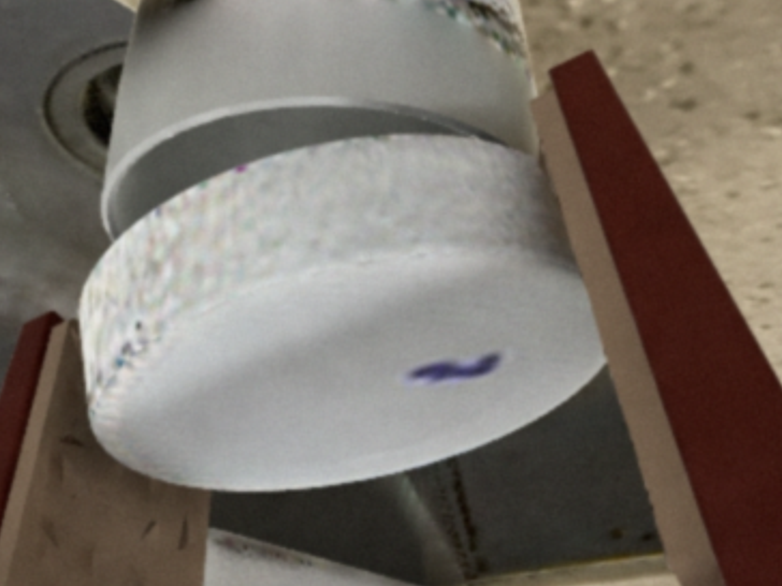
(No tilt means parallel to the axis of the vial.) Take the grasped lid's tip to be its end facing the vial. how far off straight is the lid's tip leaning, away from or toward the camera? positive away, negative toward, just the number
+2.2°

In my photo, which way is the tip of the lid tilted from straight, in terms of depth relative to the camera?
Away from the camera

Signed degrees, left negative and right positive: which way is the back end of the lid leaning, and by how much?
+12.3°

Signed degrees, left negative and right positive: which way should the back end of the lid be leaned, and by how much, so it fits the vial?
-12.3°

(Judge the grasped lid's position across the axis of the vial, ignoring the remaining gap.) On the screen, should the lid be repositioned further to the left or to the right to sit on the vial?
It should be repositioned further to the left.

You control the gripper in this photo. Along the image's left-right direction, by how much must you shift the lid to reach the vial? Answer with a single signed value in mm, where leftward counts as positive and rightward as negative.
+1.1 mm
